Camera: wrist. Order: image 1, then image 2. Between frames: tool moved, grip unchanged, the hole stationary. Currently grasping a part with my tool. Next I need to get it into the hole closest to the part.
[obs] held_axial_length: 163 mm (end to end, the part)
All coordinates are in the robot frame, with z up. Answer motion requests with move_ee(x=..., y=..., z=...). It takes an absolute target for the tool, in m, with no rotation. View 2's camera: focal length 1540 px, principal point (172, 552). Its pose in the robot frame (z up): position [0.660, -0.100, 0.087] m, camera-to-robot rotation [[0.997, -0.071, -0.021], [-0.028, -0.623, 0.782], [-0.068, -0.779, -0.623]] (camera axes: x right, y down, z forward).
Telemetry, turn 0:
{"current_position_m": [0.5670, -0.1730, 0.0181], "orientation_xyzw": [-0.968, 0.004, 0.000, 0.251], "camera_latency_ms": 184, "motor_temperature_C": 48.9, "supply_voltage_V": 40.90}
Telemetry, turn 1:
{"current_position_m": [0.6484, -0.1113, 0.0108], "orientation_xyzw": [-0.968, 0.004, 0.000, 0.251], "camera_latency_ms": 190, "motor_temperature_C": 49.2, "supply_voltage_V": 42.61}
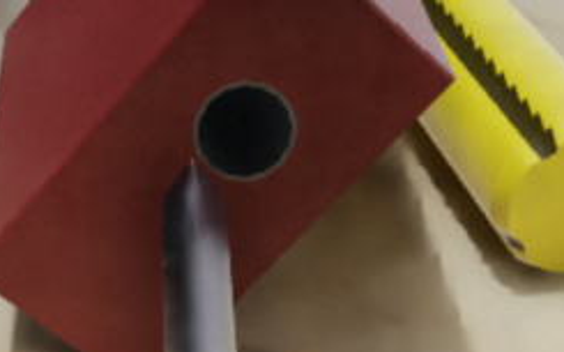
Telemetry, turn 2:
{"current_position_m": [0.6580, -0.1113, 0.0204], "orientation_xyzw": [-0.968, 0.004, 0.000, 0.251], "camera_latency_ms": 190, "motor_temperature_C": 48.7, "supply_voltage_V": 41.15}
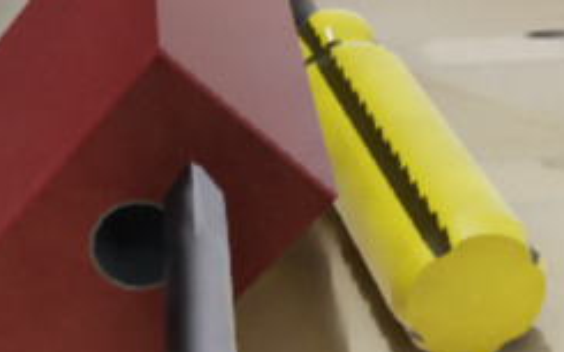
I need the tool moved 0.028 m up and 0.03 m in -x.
move_ee(x=0.6280, y=-0.1113, z=0.0484)

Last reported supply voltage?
41.15 V

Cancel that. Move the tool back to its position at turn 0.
move_ee(x=0.5670, y=-0.1730, z=0.0181)
